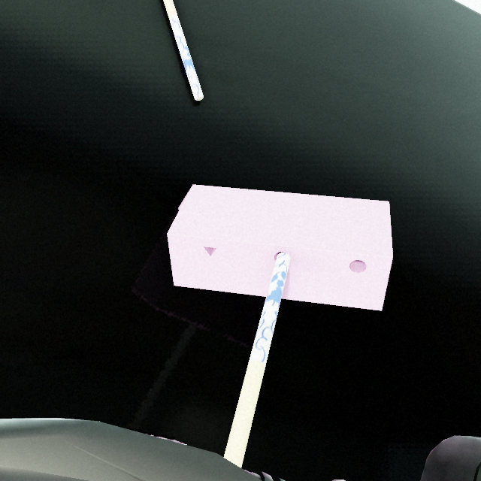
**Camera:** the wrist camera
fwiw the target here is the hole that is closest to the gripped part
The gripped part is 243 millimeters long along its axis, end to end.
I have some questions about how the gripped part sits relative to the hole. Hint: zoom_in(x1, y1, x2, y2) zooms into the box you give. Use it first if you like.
zoom_in(230, 220, 330, 320)
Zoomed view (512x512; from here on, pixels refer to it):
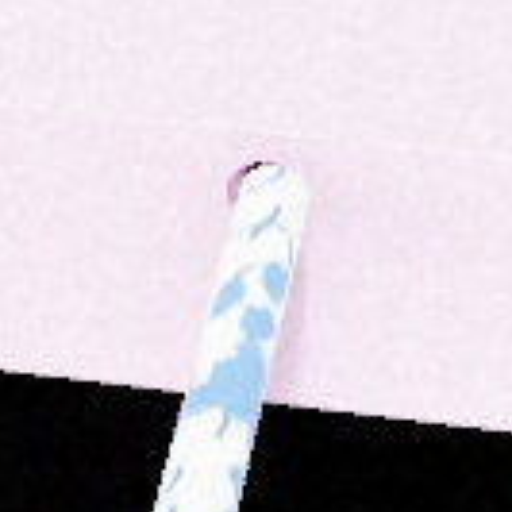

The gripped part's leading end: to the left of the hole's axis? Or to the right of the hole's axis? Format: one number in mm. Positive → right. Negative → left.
0.8

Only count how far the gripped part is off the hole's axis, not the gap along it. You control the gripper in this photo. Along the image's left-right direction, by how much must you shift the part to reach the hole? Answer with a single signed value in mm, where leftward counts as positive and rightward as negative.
+0.8 mm

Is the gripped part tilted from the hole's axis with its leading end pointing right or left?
Right

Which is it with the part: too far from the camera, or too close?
Too close to the camera, 2.2 mm.

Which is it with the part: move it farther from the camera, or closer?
Move it farther from the camera, 2.2 mm.
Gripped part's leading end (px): (276, 187)
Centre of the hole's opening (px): (267, 194)
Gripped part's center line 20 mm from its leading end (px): (245, 311)
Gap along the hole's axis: 1.2 mm
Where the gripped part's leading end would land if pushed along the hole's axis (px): (278, 180)
